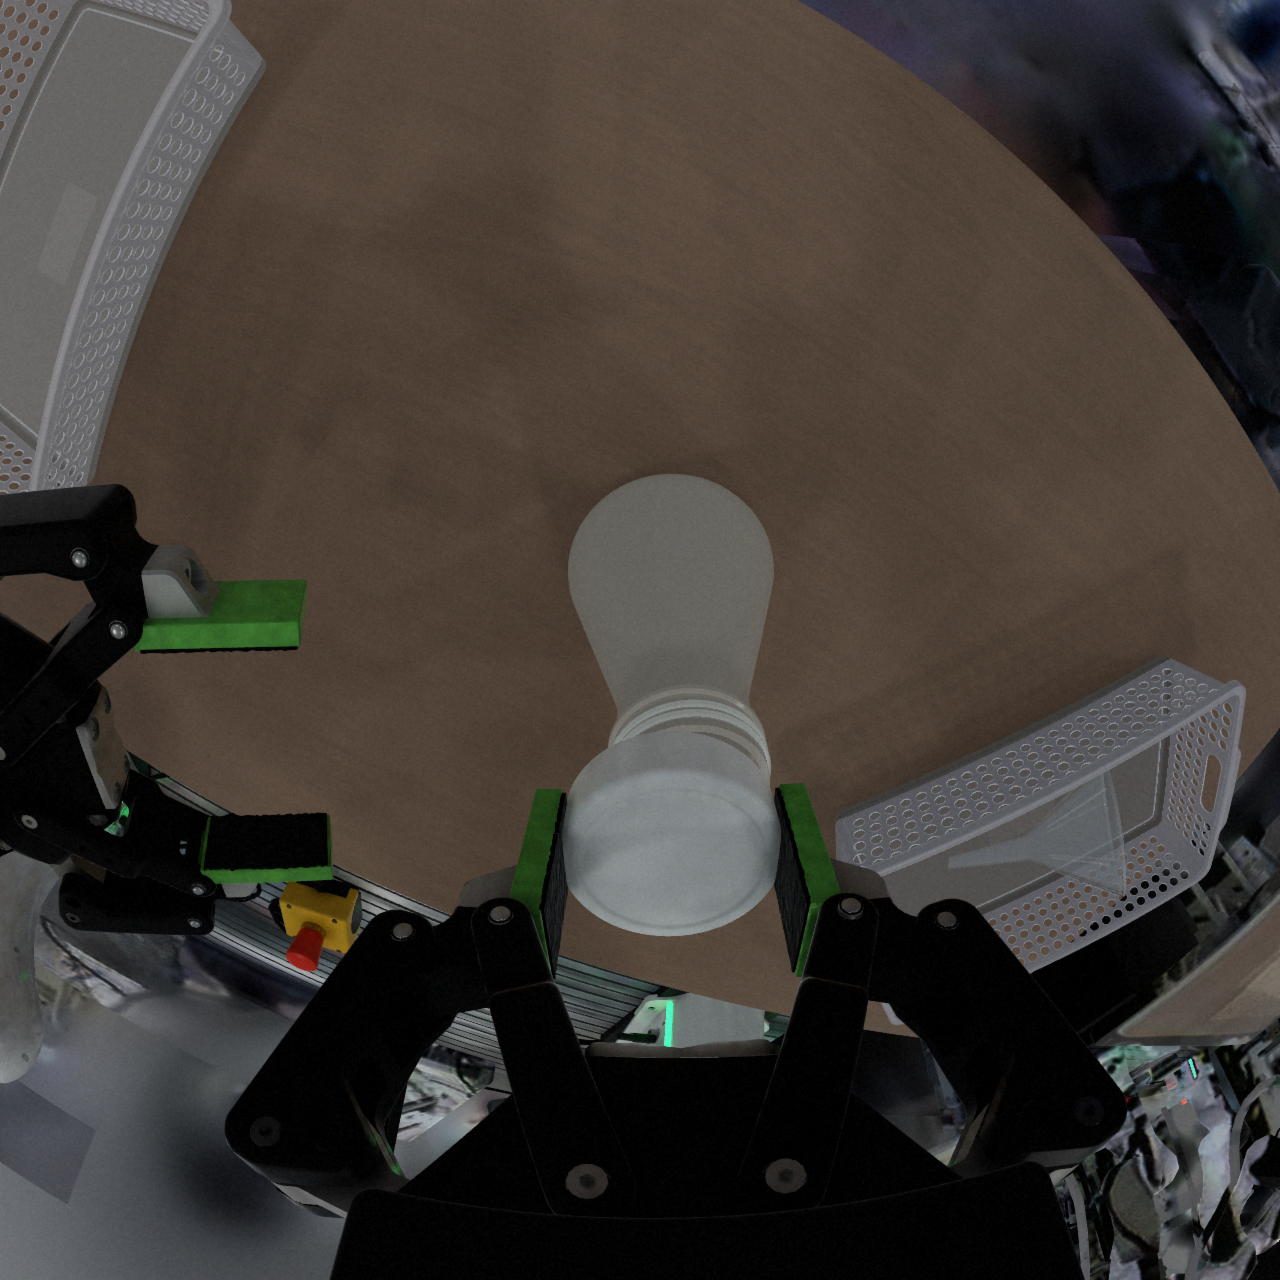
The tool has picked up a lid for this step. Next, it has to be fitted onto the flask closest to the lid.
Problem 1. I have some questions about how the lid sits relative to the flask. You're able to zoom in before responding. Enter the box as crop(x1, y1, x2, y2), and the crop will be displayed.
crop(460, 630, 850, 1020)
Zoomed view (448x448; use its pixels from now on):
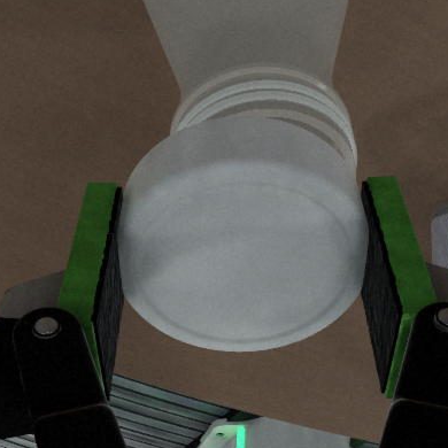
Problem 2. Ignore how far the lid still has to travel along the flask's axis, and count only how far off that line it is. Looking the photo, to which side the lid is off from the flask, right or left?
Left
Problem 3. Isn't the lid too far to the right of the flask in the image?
No
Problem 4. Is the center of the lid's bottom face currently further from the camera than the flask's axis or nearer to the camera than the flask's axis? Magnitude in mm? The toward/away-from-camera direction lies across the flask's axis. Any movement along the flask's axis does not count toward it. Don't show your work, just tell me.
nearer, 3.6 mm
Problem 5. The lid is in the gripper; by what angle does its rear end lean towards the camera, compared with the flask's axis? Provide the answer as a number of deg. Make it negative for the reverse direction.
6.2
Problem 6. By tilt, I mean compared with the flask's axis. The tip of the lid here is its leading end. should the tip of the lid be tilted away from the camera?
no
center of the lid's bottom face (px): x=241, y=216
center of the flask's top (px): x=265, y=183
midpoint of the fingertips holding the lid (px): x=241, y=215
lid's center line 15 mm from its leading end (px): x=242, y=259
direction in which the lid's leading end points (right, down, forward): [0.01, -0.38, 0.92]
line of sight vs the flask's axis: 42.2 degrees
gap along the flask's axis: 14.5 mm
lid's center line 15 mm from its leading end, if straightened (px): x=243, y=264
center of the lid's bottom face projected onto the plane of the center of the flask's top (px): x=239, y=174
